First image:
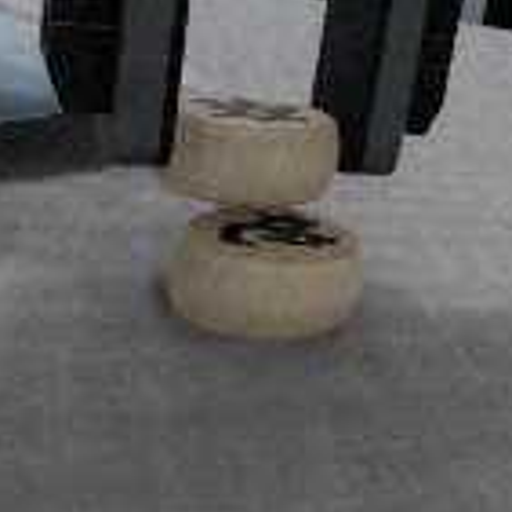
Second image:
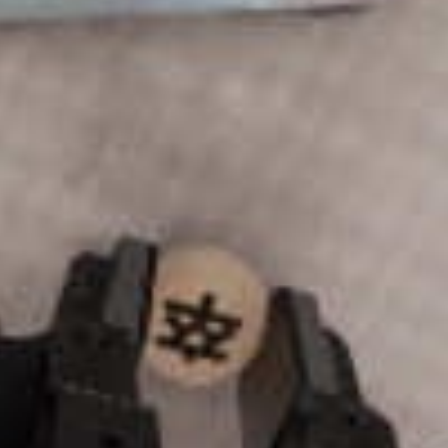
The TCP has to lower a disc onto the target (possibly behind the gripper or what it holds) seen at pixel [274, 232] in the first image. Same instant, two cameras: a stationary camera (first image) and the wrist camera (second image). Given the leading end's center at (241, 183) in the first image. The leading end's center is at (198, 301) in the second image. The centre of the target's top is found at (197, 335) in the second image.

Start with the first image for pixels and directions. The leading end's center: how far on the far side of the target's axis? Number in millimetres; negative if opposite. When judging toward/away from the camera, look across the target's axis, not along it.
+7.6
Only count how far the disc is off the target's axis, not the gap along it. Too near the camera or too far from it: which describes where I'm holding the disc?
Too far from it.
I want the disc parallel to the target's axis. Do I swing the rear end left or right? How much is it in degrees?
right, 1°
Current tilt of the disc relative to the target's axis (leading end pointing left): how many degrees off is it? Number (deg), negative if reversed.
-1
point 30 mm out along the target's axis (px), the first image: (309, 15)
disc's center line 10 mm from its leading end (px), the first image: (251, 114)
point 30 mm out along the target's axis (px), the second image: (198, 421)
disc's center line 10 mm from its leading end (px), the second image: (198, 326)
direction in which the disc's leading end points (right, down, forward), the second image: [0.05, -0.48, 0.88]
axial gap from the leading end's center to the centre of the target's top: 3.9 mm
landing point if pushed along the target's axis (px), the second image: (198, 292)
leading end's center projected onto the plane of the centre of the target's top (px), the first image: (237, 209)
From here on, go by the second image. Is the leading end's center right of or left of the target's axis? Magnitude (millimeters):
right, 0.3 mm
